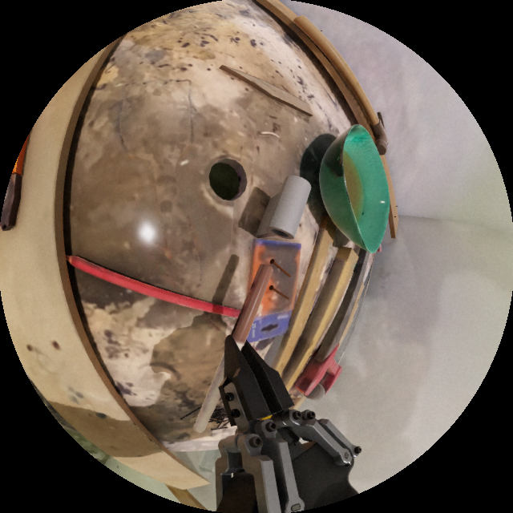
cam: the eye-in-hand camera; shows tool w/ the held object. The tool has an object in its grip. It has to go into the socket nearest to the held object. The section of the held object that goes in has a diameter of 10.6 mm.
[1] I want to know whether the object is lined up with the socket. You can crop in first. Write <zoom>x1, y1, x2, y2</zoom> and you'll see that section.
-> <zoom>190, 210, 310, 330</zoom>
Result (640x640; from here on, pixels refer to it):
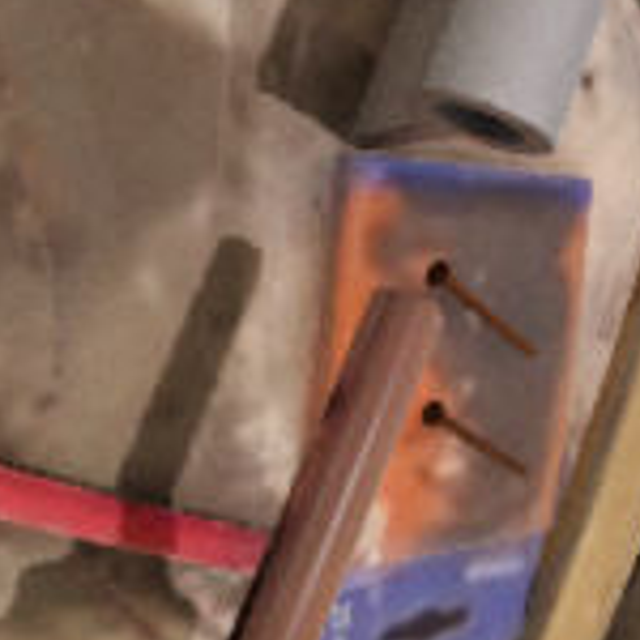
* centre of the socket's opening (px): [478, 123]
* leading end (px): [410, 296]
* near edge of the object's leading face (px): [412, 291]
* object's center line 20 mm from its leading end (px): [353, 441]
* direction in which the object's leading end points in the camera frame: [0.37, -0.92, 0.16]
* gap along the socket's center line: 24.6 mm
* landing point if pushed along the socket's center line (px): [476, 122]
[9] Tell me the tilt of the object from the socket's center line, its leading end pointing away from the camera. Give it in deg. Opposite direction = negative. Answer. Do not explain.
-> 4
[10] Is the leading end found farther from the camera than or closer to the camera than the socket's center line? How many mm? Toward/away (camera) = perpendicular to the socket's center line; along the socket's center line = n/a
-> Can't tell exactly from this view: somewhere between 3.0 mm closer and 7.0 mm farther. I'd look again from closer, or from another side.
